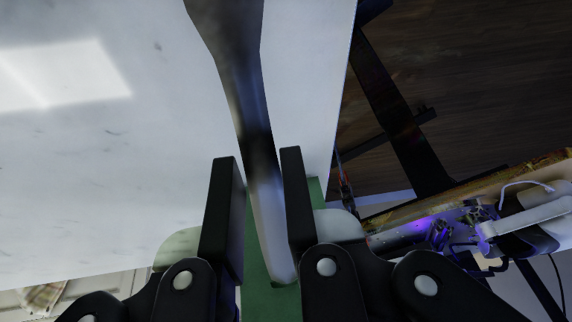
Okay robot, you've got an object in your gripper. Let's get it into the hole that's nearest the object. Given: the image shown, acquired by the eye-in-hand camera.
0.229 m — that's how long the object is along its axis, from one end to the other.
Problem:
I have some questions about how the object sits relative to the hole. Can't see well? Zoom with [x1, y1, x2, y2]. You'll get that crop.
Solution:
[220, 172, 370, 322]
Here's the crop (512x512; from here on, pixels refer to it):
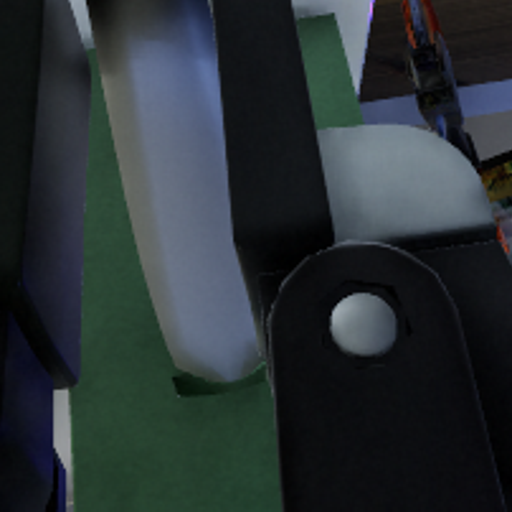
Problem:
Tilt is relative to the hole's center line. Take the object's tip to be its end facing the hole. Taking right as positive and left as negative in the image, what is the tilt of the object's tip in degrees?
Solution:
5°
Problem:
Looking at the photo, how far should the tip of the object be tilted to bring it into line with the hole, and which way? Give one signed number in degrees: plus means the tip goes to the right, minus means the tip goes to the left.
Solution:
-5°
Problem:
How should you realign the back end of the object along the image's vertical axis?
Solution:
Tilt it down
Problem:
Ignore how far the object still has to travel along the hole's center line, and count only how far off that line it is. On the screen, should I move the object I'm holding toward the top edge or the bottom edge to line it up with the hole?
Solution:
top
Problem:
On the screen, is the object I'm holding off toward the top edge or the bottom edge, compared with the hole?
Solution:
bottom
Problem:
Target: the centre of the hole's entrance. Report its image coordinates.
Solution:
[220, 381]
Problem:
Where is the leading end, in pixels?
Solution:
[229, 374]
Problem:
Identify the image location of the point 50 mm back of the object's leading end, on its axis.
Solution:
[183, 169]
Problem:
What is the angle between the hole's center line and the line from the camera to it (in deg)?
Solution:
12 deg
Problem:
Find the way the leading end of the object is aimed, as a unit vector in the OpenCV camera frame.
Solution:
[0.12, 0.79, 0.60]
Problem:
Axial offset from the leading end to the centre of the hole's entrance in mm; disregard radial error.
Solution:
Can't tell exactly when looking along the axis: about 18 to 38 mm. A look from the side would help.
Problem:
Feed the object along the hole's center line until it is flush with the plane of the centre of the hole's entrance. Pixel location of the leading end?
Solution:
[233, 405]
